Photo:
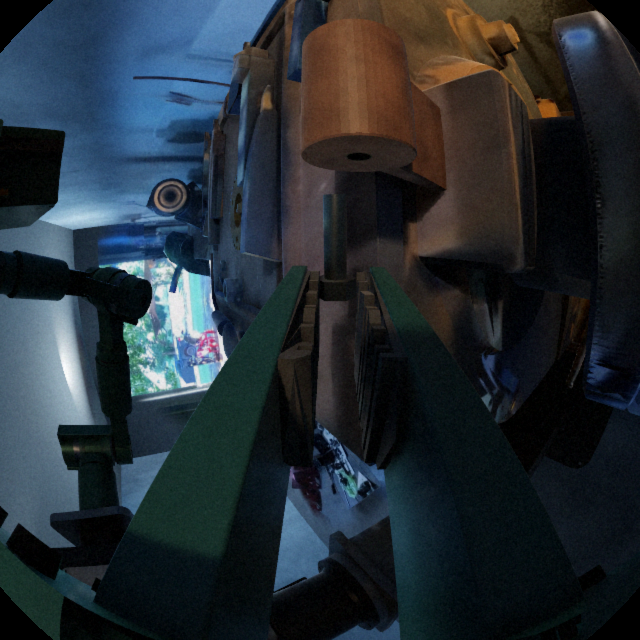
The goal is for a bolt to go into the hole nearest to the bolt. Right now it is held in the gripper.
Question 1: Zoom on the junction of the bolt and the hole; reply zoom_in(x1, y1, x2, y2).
zoom_in(210, 100, 420, 310)
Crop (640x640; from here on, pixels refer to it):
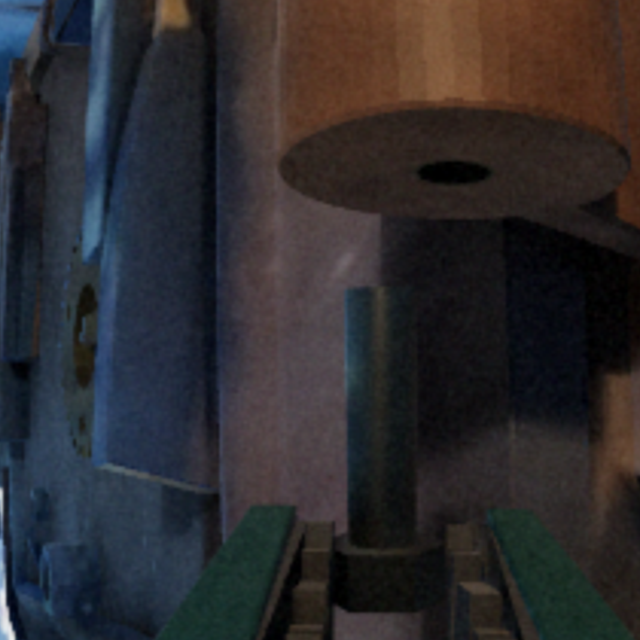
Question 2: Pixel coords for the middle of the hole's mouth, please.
(453, 173)
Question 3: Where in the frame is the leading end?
(380, 288)
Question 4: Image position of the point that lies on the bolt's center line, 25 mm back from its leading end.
(382, 574)
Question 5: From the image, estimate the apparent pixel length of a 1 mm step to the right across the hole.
11.1
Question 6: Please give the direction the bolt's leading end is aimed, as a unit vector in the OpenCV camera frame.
[-0.02, -0.93, -0.37]
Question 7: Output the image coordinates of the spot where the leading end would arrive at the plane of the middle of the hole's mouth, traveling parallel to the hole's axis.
(378, 154)
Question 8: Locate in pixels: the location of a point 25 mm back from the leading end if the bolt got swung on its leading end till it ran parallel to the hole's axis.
(380, 583)
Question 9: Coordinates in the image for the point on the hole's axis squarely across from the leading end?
(456, 300)
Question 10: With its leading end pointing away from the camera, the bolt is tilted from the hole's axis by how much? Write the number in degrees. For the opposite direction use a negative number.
-9
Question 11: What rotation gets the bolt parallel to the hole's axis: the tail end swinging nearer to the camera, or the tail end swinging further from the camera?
nearer
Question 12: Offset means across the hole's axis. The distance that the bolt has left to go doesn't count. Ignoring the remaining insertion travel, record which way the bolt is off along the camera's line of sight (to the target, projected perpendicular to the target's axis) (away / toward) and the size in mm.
Toward, 5.1 mm
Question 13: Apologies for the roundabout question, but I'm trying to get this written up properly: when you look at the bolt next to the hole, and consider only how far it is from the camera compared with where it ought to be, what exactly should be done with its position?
Move it farther from the camera
